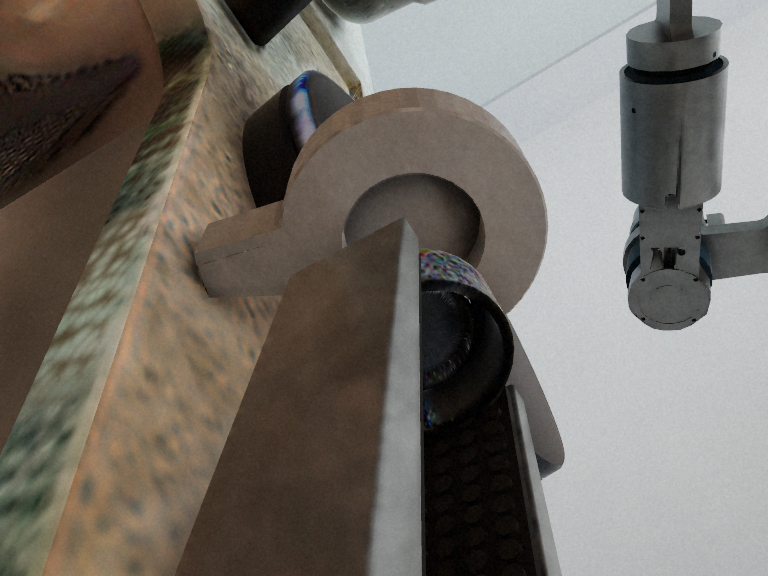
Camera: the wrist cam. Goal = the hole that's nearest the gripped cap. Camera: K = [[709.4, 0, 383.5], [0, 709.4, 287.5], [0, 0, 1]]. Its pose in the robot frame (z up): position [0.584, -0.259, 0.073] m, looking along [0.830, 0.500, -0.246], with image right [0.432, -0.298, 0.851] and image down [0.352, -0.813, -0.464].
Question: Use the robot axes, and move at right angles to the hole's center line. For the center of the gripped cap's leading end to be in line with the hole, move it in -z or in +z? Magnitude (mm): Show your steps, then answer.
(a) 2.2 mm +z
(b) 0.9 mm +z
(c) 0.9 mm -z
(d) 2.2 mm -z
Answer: Move right ≈ 1.7 mm, along [0.35, -0.23, 0.91]
Move away from the camera ≈ -1.5 mm, along [0.77, -0.49, -0.42]
z: 1.7 × 0.91 + -1.5 × -0.42 = 2.2 mm
So: a
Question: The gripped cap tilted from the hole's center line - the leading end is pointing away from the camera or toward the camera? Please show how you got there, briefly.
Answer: Leading end at [413, 322]
10 mm back along its center line: [424, 351]
If it were straight, that would be at [417, 355]
The difference has a component of 2.5 px toward the camera
At about 4.97 px/mm, that's 2.5 / 4.97 = 0.5 mm
Its rear end leans asin(0.5 / 10) = 3° that way, so its leading end points away from the camera
So: away
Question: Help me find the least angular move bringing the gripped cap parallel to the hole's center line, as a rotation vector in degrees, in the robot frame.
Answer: [6, -4, 0]
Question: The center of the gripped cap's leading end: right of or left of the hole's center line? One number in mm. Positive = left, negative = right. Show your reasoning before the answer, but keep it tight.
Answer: Leading end at [413, 322], hole at [413, 242]
Gap along the axis ≈ 29.0 mm
Pushed straight in, it lands at [406, 249]
Its miss has a component of 8.2 px left
Scale that way ≈ 4.71 px/mm
Offset = 8.2 / 4.71 = 1.7 mm
So: 1.7
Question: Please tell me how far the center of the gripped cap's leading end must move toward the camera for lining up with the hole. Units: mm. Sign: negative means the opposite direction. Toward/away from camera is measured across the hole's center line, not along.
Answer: 1.5
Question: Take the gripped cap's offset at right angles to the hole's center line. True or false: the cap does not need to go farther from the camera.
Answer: True
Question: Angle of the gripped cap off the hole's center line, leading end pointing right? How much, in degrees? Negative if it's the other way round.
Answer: -7
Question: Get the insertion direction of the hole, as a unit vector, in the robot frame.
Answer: [0.54, 0.84, 0.00]
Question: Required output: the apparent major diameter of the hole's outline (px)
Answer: 144 px
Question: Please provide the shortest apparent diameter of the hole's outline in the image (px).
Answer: 130 px
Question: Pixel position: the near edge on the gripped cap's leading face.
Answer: [404, 247]
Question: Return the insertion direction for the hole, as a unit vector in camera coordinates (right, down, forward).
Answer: [-0.02, -0.50, 0.87]
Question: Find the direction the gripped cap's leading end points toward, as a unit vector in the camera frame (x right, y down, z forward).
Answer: [-0.13, -0.43, 0.89]
